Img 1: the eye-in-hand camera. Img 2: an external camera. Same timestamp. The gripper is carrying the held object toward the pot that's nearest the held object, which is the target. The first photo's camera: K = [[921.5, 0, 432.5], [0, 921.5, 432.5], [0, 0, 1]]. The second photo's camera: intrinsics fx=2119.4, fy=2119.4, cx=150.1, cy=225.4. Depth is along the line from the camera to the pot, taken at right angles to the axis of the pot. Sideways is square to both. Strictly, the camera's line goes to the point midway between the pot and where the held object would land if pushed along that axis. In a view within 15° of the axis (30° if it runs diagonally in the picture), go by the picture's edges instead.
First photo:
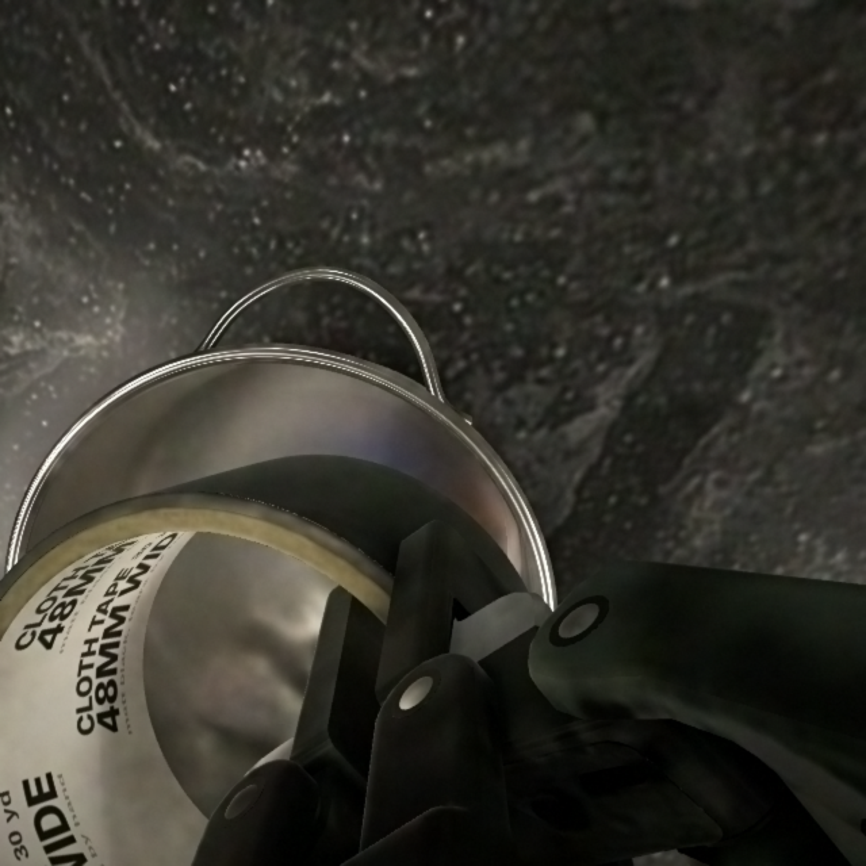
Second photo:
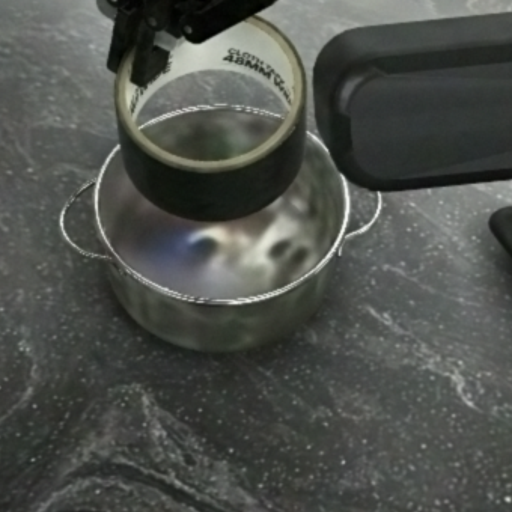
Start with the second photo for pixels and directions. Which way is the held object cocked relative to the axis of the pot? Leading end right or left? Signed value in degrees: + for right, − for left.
2
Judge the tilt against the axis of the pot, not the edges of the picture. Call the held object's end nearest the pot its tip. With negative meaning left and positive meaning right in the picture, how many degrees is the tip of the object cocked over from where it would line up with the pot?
2°
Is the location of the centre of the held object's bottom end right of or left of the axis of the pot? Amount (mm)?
left, 4.4 mm
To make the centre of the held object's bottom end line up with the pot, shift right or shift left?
right
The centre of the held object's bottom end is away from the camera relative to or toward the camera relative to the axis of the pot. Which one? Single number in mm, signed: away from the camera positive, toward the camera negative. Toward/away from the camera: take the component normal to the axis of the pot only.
15.0
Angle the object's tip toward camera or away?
toward
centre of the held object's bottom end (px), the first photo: (324,683)
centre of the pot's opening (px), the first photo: (274,625)
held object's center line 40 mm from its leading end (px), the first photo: (229,774)
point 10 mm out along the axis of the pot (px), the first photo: (263,644)
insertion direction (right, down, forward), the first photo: [0.06, -0.18, 0.98]
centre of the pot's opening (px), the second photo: (221,199)
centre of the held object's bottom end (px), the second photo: (213,140)
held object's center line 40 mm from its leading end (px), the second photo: (210,96)
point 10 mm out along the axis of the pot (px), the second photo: (221,186)
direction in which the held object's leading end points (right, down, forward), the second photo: [0.06, 0.45, 0.89]
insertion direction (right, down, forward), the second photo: [0.01, 0.63, 0.78]
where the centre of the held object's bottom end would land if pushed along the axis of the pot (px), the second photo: (212,175)
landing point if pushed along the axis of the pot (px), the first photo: (345,630)
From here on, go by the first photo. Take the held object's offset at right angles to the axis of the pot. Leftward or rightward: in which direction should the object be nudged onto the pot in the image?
Leftward
